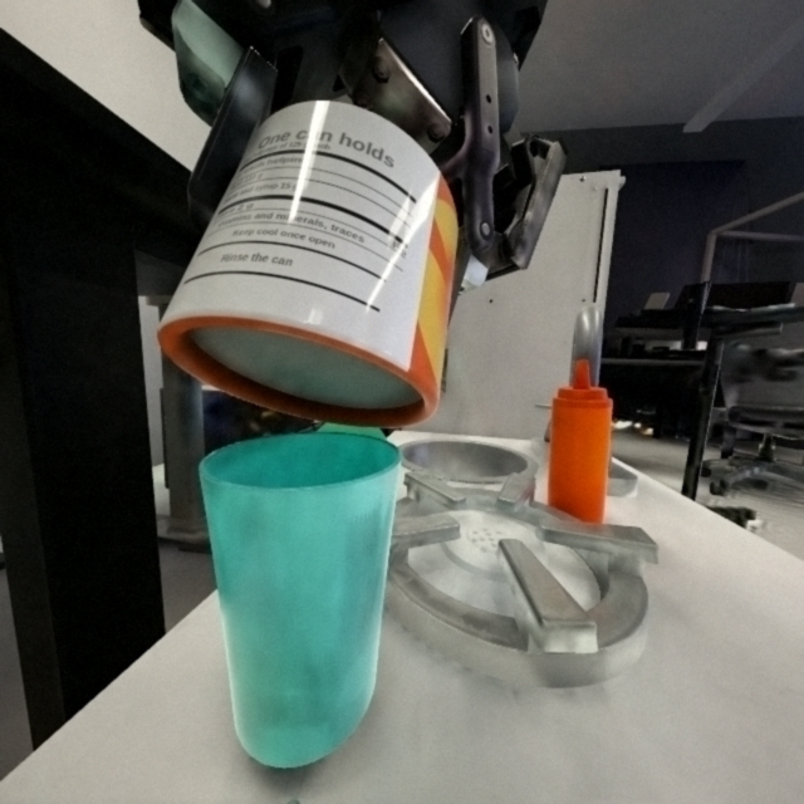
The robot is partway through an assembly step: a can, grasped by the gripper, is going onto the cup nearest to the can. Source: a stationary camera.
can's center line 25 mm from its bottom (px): (333, 314)
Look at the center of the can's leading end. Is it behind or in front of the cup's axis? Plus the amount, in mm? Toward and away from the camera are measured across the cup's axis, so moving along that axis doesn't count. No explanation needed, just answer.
in front, 0.6 mm
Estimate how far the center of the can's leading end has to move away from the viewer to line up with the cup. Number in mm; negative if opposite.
0.6
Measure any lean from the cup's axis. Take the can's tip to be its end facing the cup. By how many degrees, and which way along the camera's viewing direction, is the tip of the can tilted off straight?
21.7° toward the camera
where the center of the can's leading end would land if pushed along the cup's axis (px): (312, 451)
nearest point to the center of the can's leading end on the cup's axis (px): (310, 395)
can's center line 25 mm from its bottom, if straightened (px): (312, 295)
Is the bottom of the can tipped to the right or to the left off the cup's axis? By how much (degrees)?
left, 13.9°
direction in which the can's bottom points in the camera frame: [-0.15, 0.94, -0.32]
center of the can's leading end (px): (312, 395)
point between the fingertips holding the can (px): (327, 310)
